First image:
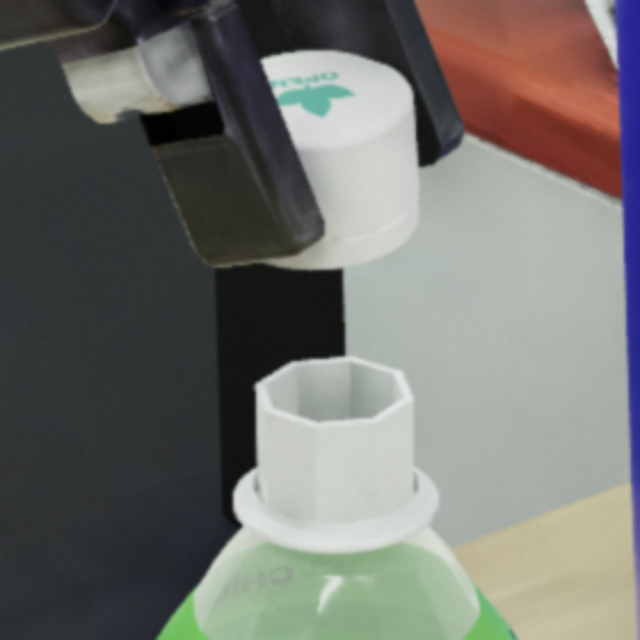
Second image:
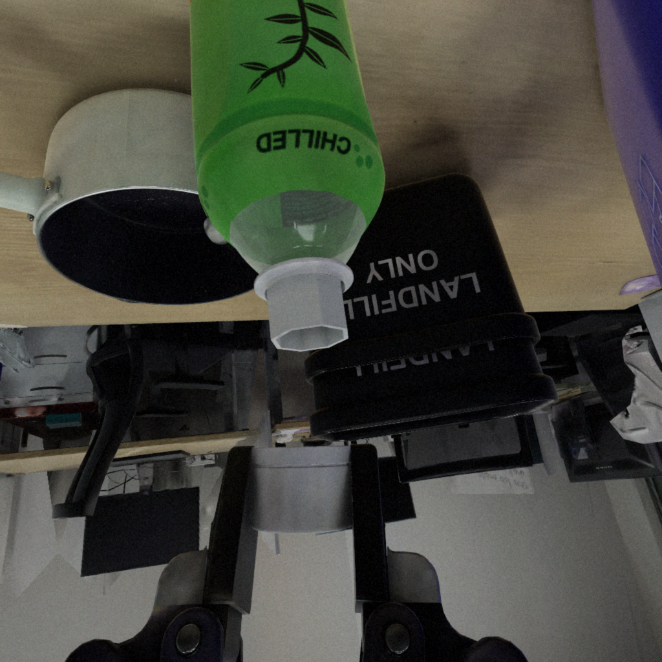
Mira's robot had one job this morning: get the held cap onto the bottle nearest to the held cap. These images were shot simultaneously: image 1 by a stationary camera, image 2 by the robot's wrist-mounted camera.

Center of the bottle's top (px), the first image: (333, 391)
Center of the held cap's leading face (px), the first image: (318, 218)
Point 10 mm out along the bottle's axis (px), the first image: (333, 332)
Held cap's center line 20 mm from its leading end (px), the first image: (313, 99)
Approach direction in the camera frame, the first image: [0.02, 0.89, 0.46]
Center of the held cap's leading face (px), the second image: (303, 446)
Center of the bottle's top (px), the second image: (310, 339)
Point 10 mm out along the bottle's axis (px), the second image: (314, 370)
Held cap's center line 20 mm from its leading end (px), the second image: (303, 521)
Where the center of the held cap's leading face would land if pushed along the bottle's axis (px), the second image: (293, 343)
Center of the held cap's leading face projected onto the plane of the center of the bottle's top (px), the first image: (321, 407)
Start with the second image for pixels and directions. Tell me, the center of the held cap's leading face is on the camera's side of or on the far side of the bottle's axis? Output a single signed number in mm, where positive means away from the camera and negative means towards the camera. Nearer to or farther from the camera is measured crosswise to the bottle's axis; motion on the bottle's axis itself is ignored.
2
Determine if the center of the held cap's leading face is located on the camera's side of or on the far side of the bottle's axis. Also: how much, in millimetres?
Far side, 2 mm
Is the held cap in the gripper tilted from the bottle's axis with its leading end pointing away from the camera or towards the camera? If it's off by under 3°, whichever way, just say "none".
Towards
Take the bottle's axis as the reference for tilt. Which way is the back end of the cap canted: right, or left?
It's canted left.
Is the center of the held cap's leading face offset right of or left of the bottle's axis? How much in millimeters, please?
Left, 6 mm
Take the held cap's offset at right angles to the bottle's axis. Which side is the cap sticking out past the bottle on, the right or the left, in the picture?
left
